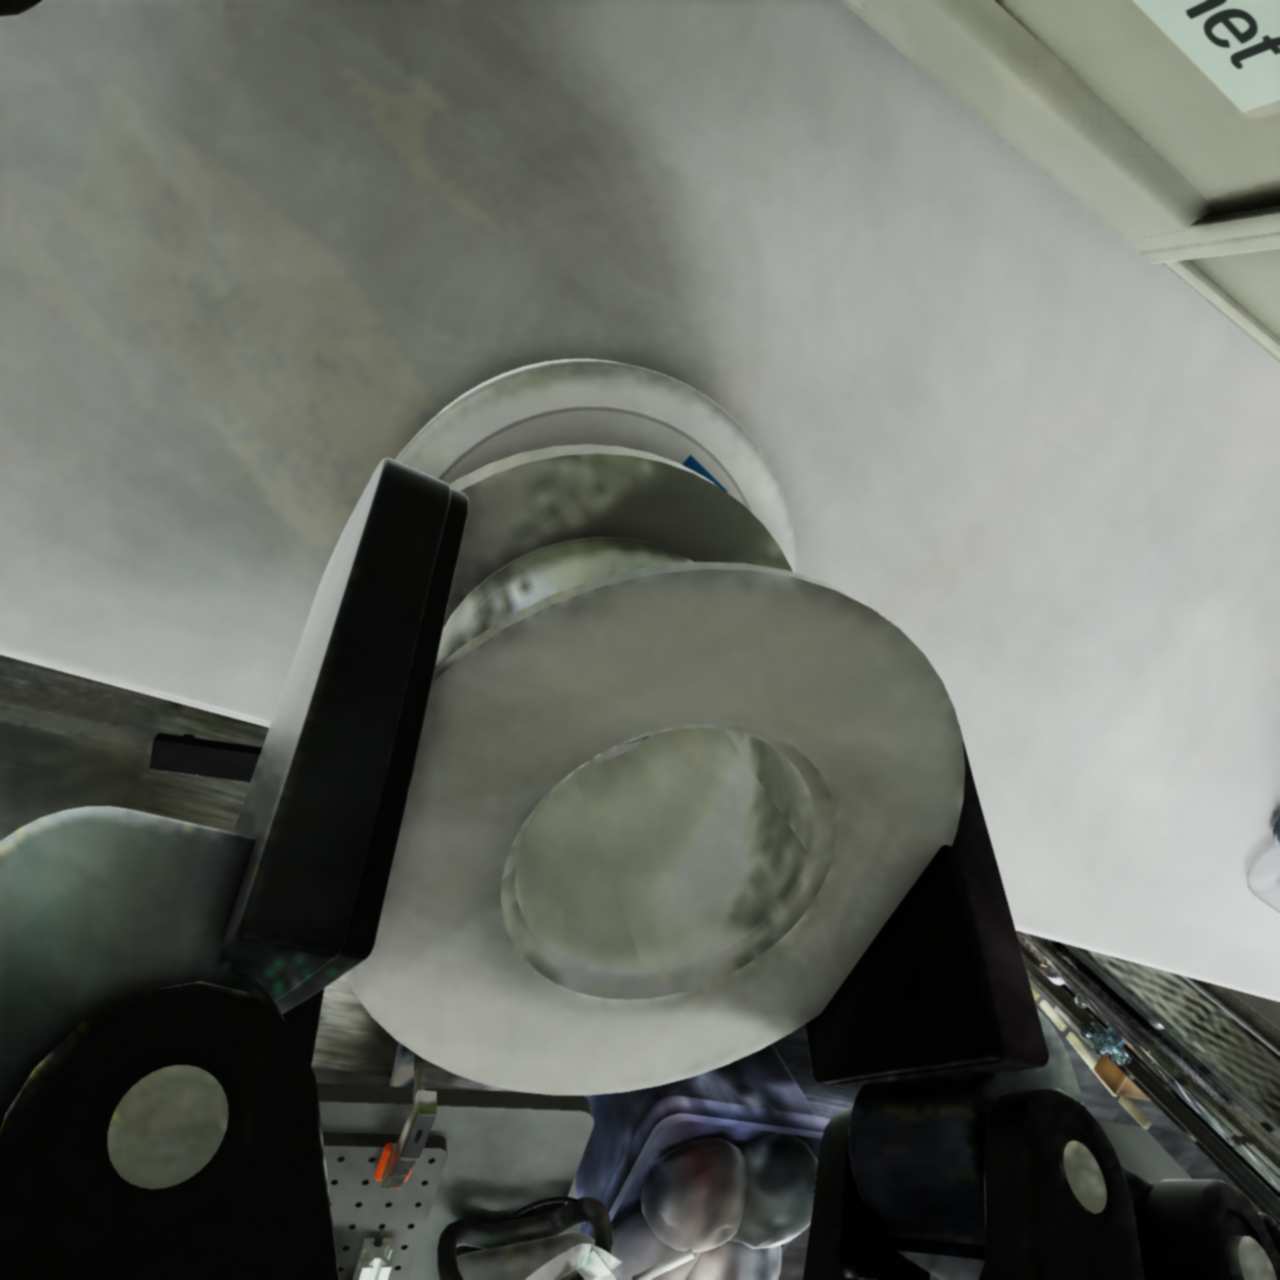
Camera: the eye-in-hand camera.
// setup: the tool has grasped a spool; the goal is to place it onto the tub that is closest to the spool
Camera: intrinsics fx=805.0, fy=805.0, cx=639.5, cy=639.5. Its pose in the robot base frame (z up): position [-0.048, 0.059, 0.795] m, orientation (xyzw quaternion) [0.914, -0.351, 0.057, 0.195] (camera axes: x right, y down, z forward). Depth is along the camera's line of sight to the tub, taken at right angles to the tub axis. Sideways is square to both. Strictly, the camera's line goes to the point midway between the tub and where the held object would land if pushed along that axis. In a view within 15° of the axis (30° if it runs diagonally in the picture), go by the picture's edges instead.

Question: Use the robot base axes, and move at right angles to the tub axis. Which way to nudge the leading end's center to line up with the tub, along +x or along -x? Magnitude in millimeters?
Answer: +x, 4.6 mm
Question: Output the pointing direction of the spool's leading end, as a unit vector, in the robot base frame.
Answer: [0.03, 0.11, -0.99]
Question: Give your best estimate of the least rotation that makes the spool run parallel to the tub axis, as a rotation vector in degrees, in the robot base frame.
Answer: [-6, 2, 0]
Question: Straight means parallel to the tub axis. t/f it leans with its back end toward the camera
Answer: false
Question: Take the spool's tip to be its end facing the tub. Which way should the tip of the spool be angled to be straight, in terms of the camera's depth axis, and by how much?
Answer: Away from the camera, 7°
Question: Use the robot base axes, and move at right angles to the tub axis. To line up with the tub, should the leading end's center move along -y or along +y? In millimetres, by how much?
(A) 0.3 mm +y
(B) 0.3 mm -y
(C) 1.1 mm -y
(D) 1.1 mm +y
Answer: C
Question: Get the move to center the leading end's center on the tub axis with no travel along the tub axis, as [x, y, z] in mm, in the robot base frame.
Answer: [4.6, -1.1, 0.0]
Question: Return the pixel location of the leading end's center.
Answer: (584, 671)
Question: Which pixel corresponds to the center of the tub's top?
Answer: (588, 604)
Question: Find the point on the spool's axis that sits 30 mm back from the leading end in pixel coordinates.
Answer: (664, 826)
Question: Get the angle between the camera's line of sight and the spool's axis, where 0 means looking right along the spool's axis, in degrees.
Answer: 30°
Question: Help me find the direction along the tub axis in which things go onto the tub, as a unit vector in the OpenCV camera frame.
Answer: [-0.24, -0.32, 0.92]
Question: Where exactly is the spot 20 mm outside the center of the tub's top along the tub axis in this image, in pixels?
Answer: (619, 650)
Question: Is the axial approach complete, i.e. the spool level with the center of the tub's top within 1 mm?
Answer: No
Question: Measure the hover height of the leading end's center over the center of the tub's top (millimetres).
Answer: 20.5 mm
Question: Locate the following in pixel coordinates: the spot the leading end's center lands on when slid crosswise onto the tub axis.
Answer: (620, 652)
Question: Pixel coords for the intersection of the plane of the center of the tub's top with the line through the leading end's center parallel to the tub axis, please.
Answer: (558, 620)
